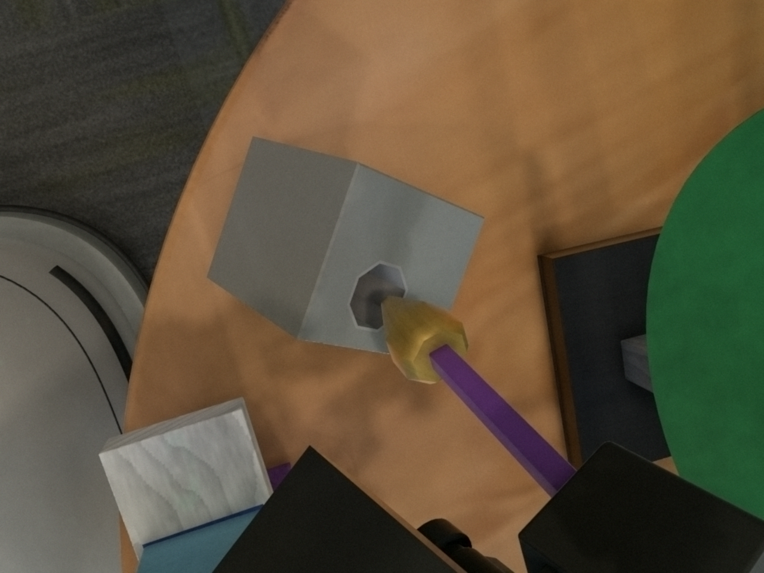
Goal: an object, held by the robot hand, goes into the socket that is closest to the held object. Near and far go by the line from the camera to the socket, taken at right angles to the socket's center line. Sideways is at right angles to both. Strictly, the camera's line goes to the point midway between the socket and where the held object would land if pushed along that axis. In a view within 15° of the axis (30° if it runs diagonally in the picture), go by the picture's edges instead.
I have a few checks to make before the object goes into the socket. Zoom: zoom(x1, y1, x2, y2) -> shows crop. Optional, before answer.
zoom(320, 140, 690, 510)
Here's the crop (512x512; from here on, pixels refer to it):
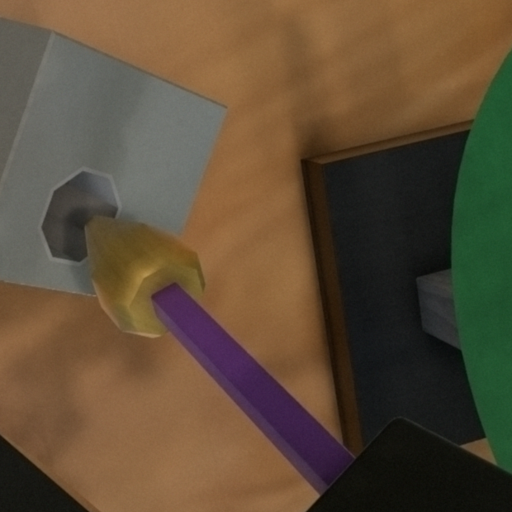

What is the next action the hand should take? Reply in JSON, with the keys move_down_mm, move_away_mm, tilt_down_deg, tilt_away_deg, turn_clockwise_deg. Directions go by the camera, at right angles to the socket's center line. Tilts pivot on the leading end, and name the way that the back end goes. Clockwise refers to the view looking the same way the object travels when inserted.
{"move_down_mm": -0.1, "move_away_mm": -0.5, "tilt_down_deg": -12, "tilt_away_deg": 9, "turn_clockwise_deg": 0}
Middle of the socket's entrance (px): (81, 217)
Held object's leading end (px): (94, 224)
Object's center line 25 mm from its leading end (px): (178, 312)
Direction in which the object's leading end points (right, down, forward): [-0.41, -0.41, 0.81]
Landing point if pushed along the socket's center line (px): (83, 219)
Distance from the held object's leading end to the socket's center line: 0.5 mm
